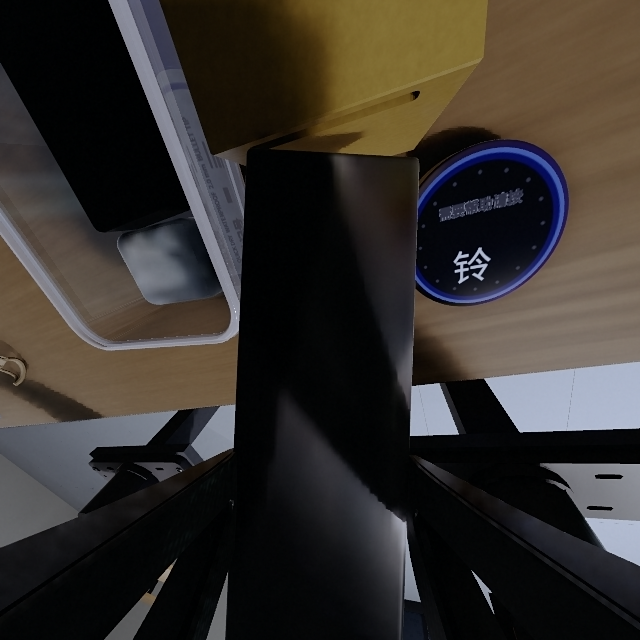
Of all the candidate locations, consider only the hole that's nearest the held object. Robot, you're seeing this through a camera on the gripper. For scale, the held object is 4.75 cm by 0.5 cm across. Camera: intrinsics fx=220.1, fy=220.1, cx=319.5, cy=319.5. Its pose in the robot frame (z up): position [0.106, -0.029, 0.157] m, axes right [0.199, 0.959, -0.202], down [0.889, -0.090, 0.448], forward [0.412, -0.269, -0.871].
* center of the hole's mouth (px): x=326, y=125
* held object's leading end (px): x=333, y=156
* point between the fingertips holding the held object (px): x=320, y=476
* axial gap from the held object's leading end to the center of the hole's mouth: 8 mm
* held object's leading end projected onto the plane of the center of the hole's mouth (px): x=328, y=118
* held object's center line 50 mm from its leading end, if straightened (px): x=356, y=316
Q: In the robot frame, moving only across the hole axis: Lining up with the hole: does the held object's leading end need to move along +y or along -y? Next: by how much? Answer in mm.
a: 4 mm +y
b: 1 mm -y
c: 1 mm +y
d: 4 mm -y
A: b
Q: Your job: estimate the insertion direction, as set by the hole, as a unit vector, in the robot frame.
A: [-1.00, 0.00, 0.00]
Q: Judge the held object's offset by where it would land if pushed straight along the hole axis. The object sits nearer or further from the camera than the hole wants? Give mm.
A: Nearer, 5 mm.
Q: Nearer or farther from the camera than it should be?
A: nearer
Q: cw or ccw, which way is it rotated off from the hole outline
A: cw
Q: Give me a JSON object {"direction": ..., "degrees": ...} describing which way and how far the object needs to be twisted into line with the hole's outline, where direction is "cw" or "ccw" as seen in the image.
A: {"direction": "ccw", "degrees": 15.1}
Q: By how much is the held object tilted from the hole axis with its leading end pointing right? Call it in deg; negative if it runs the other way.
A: 10.4
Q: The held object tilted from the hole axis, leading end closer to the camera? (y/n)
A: no
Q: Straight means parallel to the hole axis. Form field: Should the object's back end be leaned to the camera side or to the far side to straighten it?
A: The back end should be leaned 27.1° to the far side.
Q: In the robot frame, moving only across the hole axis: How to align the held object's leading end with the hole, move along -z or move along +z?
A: -z
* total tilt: 28.9 degrees
